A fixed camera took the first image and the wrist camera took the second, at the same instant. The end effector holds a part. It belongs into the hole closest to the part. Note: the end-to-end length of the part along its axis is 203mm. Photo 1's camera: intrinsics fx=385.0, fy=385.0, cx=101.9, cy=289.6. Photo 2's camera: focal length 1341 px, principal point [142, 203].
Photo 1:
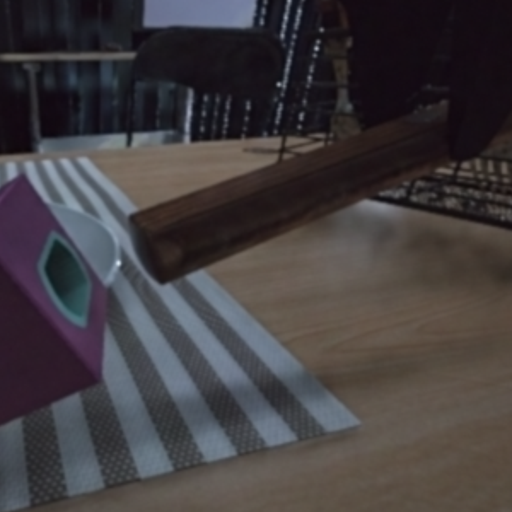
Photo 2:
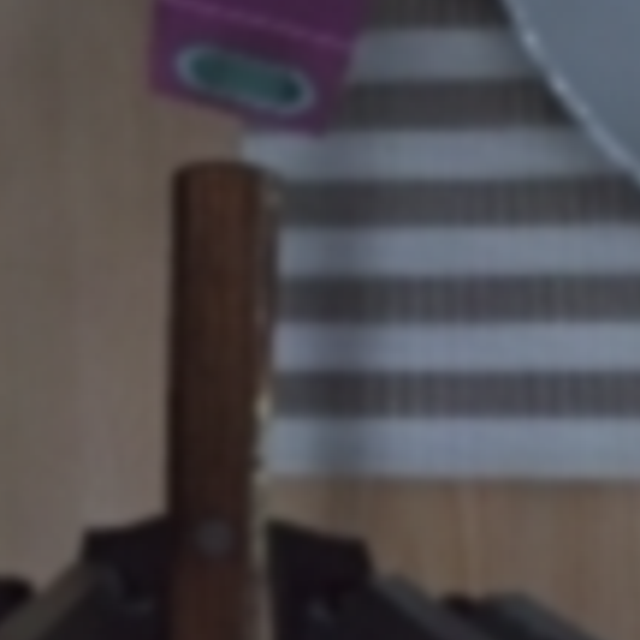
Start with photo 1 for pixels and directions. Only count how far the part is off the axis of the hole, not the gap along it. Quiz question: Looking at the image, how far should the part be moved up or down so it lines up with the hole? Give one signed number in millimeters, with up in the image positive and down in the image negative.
+2.3 mm

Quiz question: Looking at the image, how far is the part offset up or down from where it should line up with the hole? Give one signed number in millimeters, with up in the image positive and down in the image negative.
-2.3 mm

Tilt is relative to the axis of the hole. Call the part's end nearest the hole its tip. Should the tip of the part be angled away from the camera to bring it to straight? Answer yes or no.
yes

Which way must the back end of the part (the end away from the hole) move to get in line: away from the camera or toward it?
Toward it

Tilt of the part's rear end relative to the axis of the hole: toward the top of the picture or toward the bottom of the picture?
Down

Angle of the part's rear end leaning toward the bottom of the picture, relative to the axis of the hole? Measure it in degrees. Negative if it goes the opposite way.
8

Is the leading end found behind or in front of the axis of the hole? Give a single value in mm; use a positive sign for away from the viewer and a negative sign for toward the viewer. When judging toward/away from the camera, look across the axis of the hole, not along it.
2.0

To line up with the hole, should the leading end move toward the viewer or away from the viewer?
Toward
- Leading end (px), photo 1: [135, 252]
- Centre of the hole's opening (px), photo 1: [68, 276]
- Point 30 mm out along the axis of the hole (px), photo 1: [198, 203]
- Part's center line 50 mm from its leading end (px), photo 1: [362, 166]
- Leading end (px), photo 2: [227, 162]
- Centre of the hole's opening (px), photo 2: [244, 80]
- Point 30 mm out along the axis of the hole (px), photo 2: [201, 234]
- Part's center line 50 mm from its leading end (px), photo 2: [216, 454]
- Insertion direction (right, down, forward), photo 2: [0.27, -0.89, 0.36]
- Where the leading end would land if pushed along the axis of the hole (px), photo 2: [248, 88]
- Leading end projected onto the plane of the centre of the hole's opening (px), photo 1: [76, 284]

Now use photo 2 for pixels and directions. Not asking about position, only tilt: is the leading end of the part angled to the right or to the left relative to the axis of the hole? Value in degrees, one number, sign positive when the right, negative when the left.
-13
